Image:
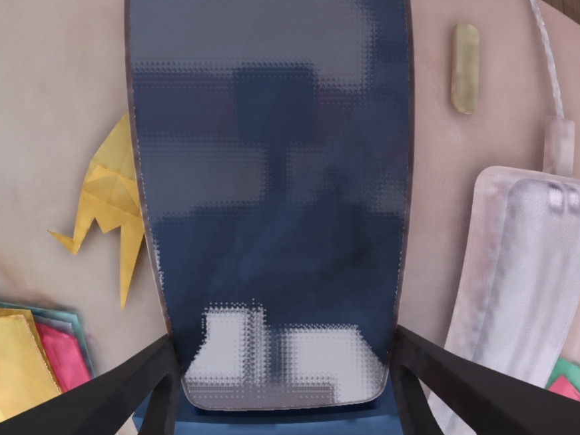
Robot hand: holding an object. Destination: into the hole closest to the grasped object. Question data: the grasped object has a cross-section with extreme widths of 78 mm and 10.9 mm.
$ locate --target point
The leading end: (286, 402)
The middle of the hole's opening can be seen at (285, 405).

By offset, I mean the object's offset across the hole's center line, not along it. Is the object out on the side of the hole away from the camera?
No

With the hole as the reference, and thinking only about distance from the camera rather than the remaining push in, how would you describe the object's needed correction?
Further from the camera

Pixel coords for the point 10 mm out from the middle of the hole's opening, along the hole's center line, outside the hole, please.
(285, 387)

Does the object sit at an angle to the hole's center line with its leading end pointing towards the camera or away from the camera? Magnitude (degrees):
away, 4°

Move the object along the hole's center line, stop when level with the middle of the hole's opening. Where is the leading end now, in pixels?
(286, 408)

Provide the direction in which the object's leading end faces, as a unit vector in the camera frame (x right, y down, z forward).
[0.04, 0.93, 0.37]

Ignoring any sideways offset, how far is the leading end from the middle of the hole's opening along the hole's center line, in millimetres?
3.6 mm

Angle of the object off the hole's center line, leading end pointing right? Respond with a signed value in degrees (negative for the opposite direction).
1

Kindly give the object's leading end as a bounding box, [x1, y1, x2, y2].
[200, 388, 370, 412]
